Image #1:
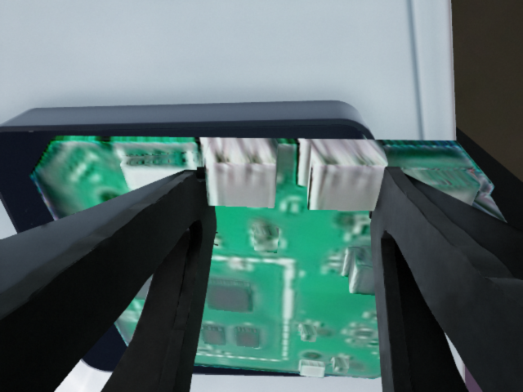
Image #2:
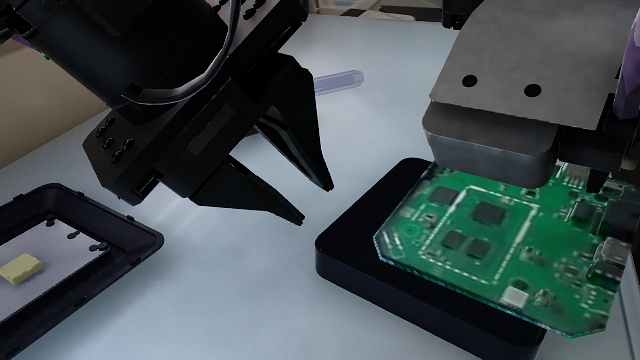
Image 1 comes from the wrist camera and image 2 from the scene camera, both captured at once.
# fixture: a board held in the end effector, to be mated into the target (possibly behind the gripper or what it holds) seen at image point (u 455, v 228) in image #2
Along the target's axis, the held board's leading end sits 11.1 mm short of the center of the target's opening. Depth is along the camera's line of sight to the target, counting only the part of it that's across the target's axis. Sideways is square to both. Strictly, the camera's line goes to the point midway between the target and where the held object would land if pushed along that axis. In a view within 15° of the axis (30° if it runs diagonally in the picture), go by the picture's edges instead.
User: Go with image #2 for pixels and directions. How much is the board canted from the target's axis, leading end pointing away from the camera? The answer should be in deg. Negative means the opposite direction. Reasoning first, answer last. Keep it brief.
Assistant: If it were straight, the board would be seen about 54° from end-on
It's seen about 47° from end-on
Its back end leans 54 - 47 = 7° towards the camera, so its leading end points away from the camera
=> 7
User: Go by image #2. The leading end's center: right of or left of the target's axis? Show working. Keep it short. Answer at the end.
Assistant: Leading end at x=506, y=220, target at x=455, y=228
Gap along the axis ≈ 11.1 mm
Pushed straight in, it lands at x=501, y=237
Its miss has a component of 47.6 px right
Scale that way ≈ 2.07 px/mm
Offset = 47.6 / 2.07 = 23.0 mm
=> right
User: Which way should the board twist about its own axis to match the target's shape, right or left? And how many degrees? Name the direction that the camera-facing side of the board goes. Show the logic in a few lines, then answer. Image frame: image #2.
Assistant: Across its leading end, its midline runs from x=411, y=190 to x=626, y=258
Matched to the target, that would run from x=411, y=190 to x=626, y=257
So it's rolled about 0°
=> 0°
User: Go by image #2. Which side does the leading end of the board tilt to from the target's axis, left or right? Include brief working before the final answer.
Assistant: Leading end at x=506, y=220
10 mm back along its center line: x=508, y=205
If it were straight, that would be at x=510, y=203
The difference has a component of 1.9 px left
At about 2.24 px/mm, that's 1.9 / 2.24 = 0.8 mm
Its back end leans asin(0.8 / 10) = 5° that way, so its leading end points right
=> right
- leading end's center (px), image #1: x=256, y=288
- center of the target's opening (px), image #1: x=195, y=278
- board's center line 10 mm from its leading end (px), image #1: x=253, y=318
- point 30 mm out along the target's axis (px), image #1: x=172, y=359
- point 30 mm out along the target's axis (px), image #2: x=464, y=180
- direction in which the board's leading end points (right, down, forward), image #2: [0.14, 0.77, 0.62]
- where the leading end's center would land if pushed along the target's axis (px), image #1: x=258, y=263
